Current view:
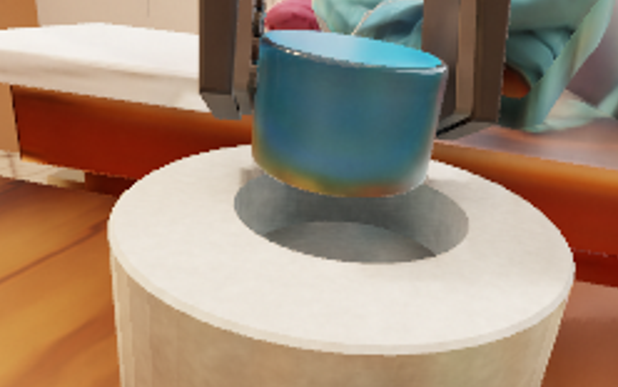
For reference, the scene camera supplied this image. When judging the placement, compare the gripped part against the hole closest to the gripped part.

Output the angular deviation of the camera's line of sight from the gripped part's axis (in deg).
68.7°
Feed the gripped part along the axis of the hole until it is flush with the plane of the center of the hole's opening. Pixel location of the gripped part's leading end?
[339, 176]
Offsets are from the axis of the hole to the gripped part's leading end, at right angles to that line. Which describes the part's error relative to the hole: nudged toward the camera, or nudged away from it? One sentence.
It's nudged away from the camera.
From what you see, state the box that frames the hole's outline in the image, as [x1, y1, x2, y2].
[233, 165, 469, 263]
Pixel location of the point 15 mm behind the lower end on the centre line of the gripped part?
[351, 79]
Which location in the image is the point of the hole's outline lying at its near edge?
[351, 262]
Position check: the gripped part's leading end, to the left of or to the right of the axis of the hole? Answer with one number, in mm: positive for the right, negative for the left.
-3.2
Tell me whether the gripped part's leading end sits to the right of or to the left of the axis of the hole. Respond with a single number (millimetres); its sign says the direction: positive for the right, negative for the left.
-3.2
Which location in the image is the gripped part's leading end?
[341, 160]
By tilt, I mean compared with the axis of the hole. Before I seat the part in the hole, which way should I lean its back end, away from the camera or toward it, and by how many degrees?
Away from the camera, by 3.4 degrees.
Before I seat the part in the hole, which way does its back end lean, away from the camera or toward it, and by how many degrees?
Toward the camera, by 3.4 degrees.
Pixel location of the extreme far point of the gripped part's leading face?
[345, 133]
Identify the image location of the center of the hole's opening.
[354, 204]
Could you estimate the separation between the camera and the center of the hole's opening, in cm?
7.7 cm
